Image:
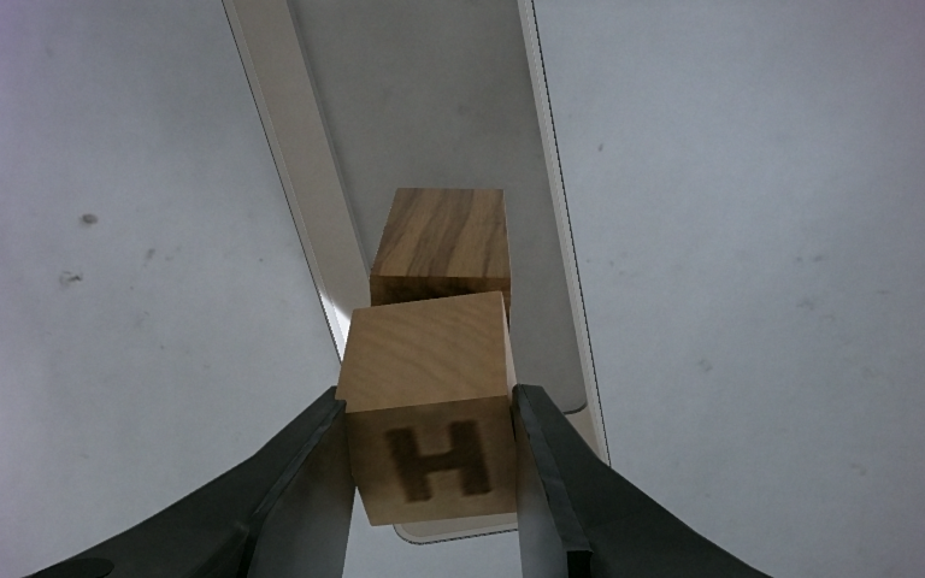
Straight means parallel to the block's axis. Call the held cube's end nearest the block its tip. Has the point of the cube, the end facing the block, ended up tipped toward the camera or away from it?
Toward the camera
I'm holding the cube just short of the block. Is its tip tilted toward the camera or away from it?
Toward the camera.
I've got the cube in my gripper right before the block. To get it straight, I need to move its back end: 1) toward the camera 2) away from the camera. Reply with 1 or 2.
1
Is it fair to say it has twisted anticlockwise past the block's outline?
Yes
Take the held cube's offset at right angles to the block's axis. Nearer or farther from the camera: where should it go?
nearer
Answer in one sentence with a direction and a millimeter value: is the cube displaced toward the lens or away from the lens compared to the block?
It is displaced 1 mm away from the lens.
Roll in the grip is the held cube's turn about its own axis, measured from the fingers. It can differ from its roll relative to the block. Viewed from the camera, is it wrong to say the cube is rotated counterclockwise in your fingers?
No
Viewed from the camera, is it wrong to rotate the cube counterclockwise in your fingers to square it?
Yes
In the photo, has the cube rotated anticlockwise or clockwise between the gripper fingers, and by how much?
It has rotated 9° anticlockwise between the fingers.
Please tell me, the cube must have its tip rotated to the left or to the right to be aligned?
To the right.
